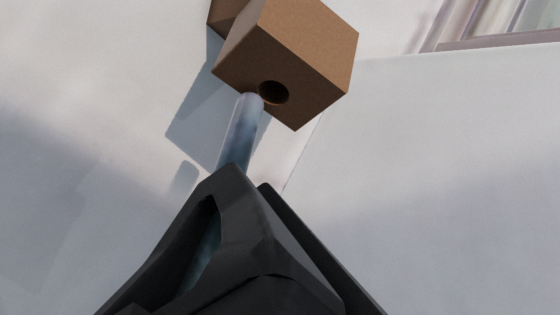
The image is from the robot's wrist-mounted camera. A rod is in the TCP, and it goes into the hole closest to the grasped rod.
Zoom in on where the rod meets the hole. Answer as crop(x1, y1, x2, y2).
crop(190, 40, 330, 180)
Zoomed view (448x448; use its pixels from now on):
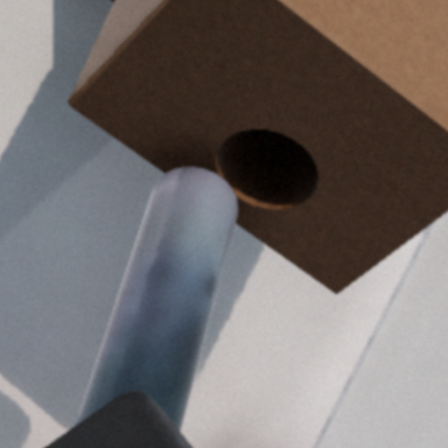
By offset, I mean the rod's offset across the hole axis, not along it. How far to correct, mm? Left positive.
-6.6 mm
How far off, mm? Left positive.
6.6 mm
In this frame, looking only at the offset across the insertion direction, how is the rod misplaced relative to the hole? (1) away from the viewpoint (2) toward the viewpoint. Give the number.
1
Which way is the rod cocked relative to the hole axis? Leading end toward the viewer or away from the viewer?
Away
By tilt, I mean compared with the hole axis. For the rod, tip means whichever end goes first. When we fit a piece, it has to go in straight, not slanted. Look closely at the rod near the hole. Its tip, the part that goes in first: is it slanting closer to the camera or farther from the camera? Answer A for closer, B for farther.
B
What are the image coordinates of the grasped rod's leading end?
(196, 198)
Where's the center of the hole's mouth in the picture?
(266, 170)
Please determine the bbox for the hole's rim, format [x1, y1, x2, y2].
[215, 129, 318, 209]
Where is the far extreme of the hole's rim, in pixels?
(253, 205)
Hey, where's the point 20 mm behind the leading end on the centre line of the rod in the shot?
(162, 311)
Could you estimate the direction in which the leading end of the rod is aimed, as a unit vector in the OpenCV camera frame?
[0.14, -0.69, 0.71]
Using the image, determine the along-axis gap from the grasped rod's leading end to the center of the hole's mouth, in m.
0.0024 m
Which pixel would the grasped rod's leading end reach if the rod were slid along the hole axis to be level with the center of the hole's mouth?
(201, 184)
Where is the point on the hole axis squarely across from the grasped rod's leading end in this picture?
(262, 184)
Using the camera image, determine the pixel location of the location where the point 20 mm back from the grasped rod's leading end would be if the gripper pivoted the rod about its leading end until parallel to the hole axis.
(151, 321)
